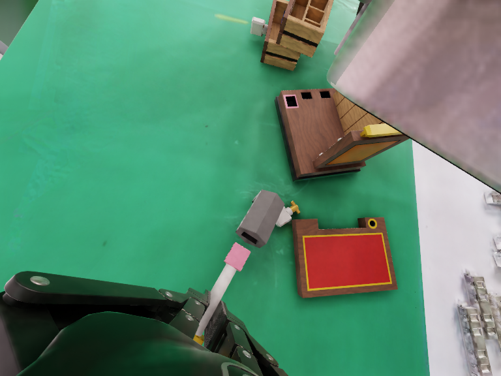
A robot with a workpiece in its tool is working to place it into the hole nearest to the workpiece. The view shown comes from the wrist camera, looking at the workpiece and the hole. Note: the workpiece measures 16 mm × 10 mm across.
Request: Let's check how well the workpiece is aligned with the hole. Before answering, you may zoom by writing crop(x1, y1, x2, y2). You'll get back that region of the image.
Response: crop(190, 210, 310, 330)
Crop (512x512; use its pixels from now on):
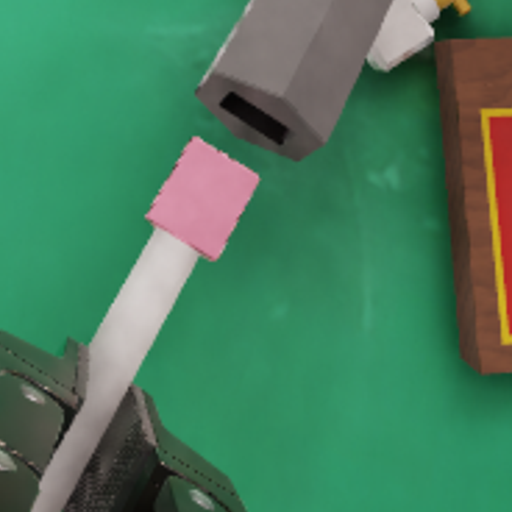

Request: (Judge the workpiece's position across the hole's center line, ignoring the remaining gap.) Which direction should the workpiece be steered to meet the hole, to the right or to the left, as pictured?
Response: It should be steered to the right.

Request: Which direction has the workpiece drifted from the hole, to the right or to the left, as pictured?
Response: It has drifted to the left.

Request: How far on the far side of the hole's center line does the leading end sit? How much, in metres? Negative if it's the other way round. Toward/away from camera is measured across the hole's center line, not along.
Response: -0.0006

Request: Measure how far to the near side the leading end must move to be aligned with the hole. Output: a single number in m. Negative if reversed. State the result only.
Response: -0.0006

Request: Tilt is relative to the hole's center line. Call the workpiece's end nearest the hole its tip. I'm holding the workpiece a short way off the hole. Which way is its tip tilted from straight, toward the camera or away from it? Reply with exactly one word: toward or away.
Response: toward

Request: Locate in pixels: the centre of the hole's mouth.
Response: (256, 119)

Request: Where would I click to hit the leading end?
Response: (224, 158)

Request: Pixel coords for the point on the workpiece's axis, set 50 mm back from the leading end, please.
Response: (84, 409)

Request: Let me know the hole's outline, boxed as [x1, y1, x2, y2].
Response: [217, 90, 298, 146]

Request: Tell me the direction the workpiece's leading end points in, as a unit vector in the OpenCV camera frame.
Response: [0.48, -0.76, 0.43]

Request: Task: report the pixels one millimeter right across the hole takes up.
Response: 4.7

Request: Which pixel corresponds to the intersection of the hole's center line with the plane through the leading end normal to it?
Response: (232, 164)

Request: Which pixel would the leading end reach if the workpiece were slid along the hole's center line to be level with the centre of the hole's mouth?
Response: (248, 113)
